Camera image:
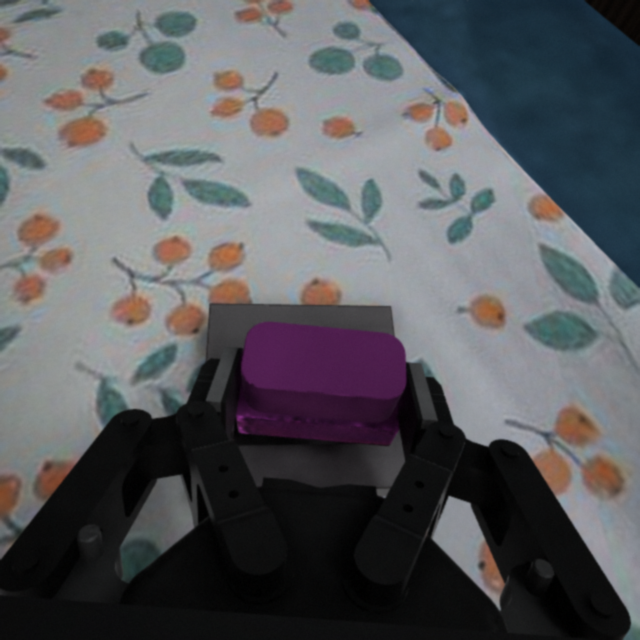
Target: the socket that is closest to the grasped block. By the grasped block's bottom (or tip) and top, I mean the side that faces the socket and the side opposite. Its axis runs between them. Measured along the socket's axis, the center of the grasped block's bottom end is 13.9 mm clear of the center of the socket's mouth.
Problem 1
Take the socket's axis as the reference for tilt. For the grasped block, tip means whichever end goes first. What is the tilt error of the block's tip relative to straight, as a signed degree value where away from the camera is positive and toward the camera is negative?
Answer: -5°
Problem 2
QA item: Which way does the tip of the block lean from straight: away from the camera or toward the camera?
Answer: The tip leans 5° toward the camera.
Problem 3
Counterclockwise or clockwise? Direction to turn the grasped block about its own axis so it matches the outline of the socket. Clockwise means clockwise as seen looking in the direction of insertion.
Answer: counterclockwise
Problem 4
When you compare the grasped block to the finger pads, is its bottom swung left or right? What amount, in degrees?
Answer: left, 1°
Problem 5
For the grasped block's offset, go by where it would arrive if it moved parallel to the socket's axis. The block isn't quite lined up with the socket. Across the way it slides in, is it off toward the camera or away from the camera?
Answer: toward
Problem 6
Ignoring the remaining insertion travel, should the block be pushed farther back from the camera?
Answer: Yes.
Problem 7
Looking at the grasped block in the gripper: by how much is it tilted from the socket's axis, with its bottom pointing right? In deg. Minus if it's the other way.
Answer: 3
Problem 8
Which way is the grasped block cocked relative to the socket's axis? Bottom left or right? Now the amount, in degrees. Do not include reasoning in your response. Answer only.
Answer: right, 3°
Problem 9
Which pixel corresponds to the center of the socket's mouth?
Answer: [306, 406]
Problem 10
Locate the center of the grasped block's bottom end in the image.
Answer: [317, 404]
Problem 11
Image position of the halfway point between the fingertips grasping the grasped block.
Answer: [321, 375]
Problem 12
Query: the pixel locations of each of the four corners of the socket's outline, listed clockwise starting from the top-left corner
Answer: [234, 371], [373, 371], [380, 443], [231, 445]
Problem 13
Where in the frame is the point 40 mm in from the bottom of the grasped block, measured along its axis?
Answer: [324, 360]
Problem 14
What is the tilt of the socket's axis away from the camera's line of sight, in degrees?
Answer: 18°
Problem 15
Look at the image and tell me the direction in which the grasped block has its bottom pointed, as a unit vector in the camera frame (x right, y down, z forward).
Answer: [-0.08, 0.54, 0.84]
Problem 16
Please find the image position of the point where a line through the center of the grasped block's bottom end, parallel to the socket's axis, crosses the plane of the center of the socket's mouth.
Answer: [314, 413]
